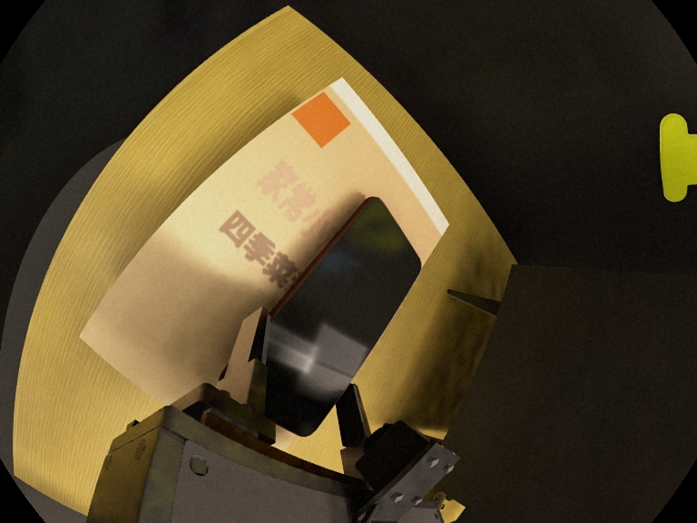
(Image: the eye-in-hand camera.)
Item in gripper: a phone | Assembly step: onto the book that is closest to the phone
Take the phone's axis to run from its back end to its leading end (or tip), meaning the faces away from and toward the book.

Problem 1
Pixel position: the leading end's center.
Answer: [335, 314]
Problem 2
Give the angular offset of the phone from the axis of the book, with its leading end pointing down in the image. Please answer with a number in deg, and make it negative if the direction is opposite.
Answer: +4
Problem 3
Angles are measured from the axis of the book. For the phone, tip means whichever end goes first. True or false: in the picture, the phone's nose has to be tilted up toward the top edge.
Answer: True
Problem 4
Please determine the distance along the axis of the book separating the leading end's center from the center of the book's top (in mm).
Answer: 21.9 mm
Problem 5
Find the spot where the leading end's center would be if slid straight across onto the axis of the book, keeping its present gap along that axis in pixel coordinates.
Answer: [314, 270]
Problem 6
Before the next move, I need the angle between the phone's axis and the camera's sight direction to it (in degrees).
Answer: 36°
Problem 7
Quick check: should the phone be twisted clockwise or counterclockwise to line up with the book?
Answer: counterclockwise
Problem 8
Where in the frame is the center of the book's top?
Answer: [301, 267]
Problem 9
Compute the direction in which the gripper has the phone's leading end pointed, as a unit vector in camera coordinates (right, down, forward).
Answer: [-0.60, 0.00, 0.80]
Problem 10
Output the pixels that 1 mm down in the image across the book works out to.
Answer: 1.5
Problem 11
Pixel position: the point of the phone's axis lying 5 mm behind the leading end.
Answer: [340, 315]
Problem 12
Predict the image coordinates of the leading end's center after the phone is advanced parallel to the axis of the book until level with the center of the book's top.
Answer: [320, 307]
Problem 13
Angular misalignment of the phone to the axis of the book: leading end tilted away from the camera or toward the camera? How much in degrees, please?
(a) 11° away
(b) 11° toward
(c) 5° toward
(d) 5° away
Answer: c
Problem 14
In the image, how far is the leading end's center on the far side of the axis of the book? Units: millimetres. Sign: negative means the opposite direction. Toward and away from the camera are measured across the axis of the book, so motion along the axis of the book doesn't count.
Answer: +23.6
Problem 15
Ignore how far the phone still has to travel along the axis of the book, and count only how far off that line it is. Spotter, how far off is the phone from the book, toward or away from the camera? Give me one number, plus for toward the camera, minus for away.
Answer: -23.6 mm
